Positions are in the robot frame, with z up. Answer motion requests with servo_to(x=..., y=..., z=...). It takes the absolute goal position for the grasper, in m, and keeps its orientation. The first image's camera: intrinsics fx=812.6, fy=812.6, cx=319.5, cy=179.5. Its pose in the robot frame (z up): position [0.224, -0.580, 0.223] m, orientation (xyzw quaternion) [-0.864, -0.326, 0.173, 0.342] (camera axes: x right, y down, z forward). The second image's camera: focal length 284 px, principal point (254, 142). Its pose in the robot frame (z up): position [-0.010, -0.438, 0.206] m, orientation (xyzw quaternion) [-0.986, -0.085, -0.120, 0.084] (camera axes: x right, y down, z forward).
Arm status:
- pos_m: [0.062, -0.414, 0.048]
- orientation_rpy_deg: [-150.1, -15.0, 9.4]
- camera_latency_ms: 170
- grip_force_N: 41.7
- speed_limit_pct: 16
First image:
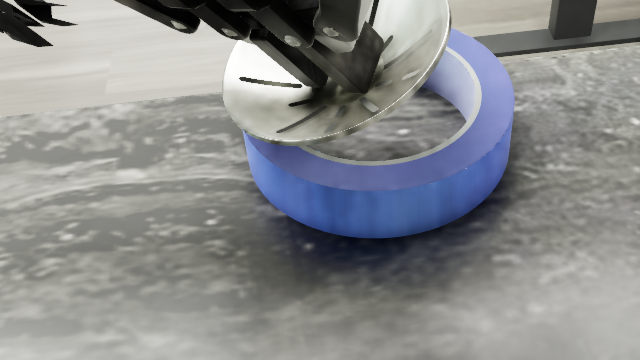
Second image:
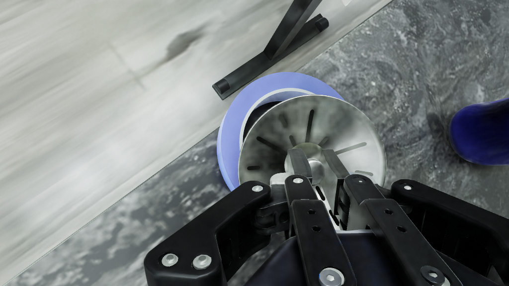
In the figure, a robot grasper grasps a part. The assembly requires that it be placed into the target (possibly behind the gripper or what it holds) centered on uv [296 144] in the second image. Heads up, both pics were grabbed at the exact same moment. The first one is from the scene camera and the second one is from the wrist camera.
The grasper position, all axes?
[0.062, -0.414, 0.048]

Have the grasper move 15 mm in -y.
servo_to(x=0.062, y=-0.429, z=0.048)
